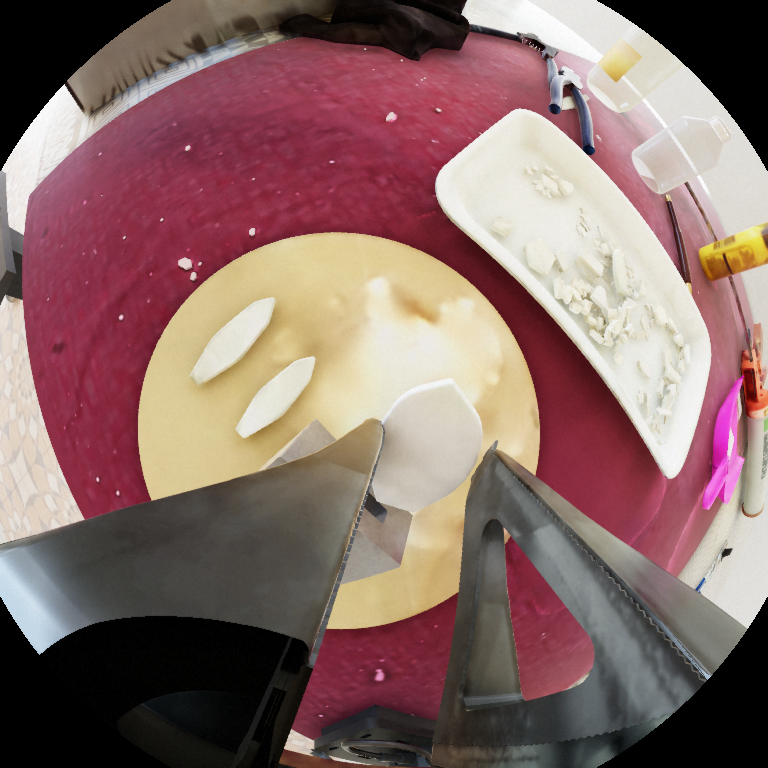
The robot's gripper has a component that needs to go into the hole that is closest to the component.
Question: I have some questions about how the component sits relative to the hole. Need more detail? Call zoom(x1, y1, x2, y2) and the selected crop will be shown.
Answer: zoom(210, 280, 590, 660)
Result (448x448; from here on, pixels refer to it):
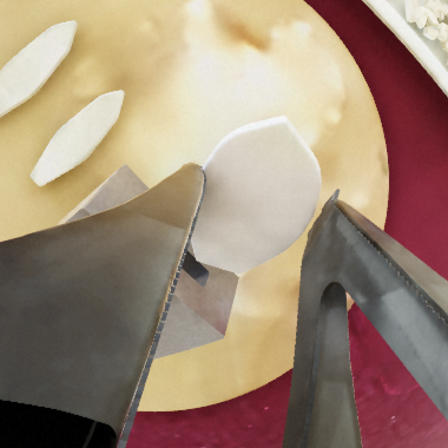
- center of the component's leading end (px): (217, 264)
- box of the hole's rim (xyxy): [123, 197, 210, 288]
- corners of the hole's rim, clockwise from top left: (134, 197), (210, 271), (204, 288), (123, 211)
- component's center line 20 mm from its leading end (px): (248, 206)
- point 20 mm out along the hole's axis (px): (228, 207)
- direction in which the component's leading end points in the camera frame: [-0.32, 0.85, 0.42]
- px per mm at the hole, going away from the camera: 2.5
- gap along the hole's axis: 0.007 m
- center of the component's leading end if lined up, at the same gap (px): (188, 232)
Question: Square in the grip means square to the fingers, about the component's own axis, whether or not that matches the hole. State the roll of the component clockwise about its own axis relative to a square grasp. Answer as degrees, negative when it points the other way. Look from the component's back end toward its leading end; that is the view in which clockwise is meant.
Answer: 5
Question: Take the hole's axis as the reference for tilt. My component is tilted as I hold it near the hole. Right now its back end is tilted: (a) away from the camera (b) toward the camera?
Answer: b
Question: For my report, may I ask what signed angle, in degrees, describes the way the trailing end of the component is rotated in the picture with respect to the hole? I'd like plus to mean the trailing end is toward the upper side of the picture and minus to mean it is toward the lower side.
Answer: +24°
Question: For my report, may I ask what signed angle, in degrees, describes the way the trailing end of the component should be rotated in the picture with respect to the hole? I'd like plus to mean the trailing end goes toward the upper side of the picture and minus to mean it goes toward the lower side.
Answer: -24°
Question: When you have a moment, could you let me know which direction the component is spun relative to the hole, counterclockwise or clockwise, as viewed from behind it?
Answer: Counterclockwise
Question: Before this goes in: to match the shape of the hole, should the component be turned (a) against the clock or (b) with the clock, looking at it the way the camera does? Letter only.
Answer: b
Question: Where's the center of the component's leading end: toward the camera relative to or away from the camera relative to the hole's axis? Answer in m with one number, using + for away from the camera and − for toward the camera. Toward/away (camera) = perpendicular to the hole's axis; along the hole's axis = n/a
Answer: 0.003
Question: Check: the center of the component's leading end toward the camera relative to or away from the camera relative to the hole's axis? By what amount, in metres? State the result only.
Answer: away, 0.003 m
